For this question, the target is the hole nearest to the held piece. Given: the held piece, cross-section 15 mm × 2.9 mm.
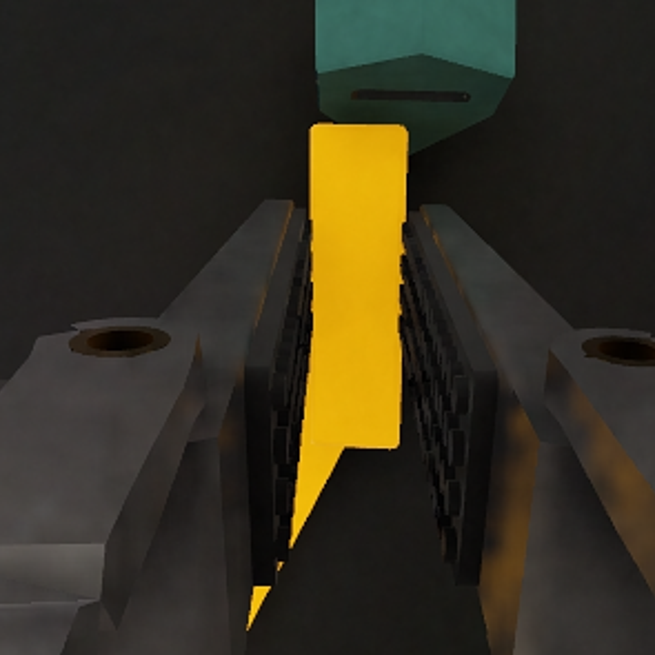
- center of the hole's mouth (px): [411, 95]
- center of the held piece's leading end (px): [358, 124]
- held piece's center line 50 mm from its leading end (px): [354, 440]
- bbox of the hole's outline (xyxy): [356, 89, 465, 101]
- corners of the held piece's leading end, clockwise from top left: [308, 122], [406, 124], [407, 127], [312, 125]
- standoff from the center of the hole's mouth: 1.9 mm
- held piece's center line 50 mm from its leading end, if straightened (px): [360, 447]
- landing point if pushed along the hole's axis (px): [358, 112]
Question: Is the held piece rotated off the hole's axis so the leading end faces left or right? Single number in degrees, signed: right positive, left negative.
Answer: 1
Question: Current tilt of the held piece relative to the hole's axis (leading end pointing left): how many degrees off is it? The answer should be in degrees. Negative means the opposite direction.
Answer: -1
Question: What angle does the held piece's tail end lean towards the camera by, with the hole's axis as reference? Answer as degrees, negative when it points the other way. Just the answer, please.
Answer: -9
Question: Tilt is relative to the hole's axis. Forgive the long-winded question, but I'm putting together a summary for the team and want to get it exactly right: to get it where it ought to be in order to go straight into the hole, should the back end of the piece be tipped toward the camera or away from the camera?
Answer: Toward
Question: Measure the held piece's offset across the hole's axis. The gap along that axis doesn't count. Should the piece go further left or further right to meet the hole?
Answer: right
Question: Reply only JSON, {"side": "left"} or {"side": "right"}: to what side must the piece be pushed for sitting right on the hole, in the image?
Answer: {"side": "right"}
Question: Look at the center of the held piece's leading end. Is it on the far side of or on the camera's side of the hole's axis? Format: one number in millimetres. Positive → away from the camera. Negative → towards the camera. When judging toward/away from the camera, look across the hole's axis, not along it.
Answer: 7.3
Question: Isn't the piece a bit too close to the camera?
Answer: No
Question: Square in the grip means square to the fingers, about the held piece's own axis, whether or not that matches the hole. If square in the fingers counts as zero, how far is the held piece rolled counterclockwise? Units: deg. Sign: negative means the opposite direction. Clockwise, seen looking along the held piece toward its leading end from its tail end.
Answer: 9
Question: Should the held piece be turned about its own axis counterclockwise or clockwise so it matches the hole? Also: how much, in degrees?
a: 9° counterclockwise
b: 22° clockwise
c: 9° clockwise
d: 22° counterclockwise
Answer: c
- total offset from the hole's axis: 10.8 mm
